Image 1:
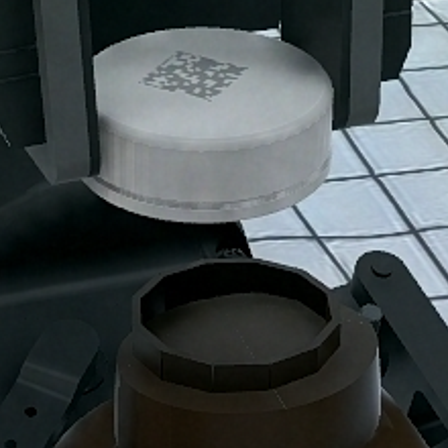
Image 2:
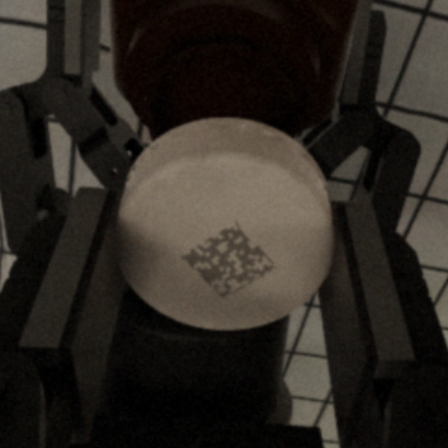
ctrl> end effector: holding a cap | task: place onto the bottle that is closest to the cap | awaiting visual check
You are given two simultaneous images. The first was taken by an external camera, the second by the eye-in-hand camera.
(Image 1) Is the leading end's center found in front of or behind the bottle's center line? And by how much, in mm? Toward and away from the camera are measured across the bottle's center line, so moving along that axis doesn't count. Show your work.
Image 1: leading end at (203, 156), bottle at (235, 308)
Image 2: leading end at (227, 211), bottle at (222, 117)
Let g be the gap along the axis, d the offset away from image 1's camera, and s the offset to the right in image 1
s ≈ -4.8 mm
In image 1 it looks 22.9 mm out along the axis: 0.86 g + 0.51 d + 0.01 s = 22.9
In image 2 it looks 17.2 mm out along the axis: 0.48 g + 0.83 d - 0.28 s = 17.2
Solving: g = 23.4 mm, d = 5.6 mm
Answer: 5.6 mm behind
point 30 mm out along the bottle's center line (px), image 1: (236, 132)
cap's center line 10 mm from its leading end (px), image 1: (203, 97)
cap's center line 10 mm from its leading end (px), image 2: (225, 243)
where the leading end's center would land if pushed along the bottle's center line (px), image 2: (232, 147)
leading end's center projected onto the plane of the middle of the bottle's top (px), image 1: (204, 290)
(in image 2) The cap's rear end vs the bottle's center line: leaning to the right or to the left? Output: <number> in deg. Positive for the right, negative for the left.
+1
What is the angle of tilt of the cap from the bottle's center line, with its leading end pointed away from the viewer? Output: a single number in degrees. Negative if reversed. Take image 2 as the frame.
+4
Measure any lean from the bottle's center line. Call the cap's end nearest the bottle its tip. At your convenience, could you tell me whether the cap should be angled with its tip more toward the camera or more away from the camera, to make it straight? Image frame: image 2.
Toward
